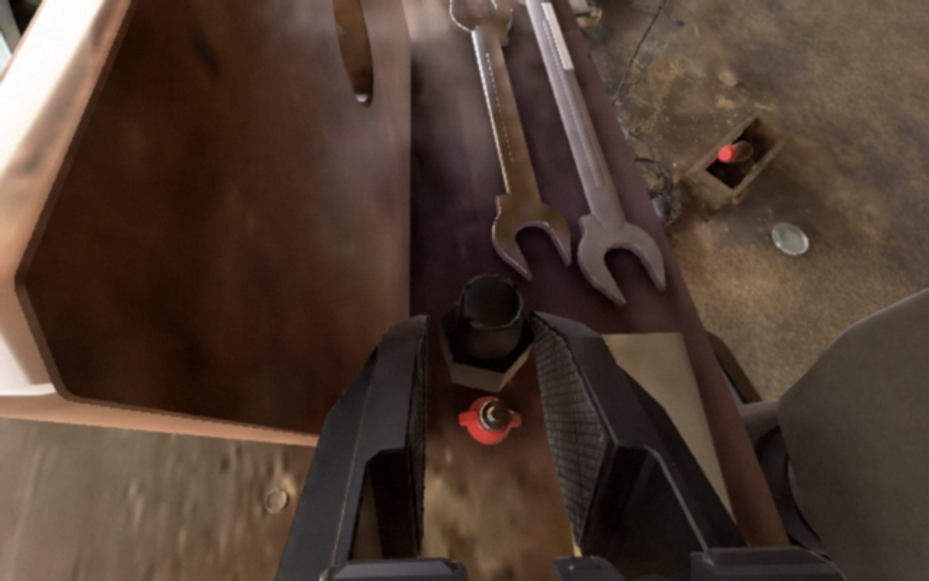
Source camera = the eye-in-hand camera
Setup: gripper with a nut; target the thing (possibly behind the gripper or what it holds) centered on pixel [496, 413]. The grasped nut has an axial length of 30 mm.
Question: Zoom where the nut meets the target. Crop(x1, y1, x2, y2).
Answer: crop(410, 310, 590, 490)
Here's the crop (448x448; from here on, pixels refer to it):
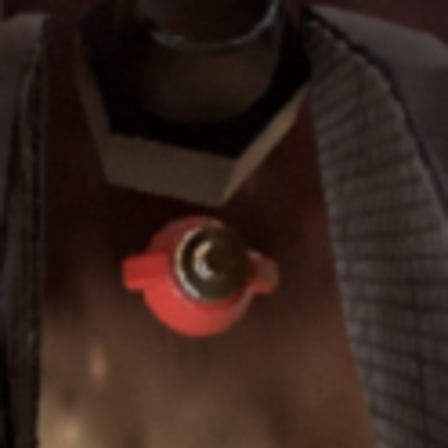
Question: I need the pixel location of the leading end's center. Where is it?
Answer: [181, 105]
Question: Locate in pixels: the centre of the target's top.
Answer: [216, 259]
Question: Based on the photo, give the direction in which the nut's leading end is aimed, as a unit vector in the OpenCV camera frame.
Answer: [-0.04, 0.51, 0.86]
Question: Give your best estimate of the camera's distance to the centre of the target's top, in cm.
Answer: 15.2 cm
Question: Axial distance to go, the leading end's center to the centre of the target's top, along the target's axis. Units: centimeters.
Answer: Can't tell exactly when looking along the axis: about 3.40 to 5.00 cm. A side view would help.
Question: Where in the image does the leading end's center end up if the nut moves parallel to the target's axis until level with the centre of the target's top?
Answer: [154, 168]
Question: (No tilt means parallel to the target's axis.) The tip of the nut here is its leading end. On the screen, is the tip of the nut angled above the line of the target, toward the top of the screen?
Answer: No
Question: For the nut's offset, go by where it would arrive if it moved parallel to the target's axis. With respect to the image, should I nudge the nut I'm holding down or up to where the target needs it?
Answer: down
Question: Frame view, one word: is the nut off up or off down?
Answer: up
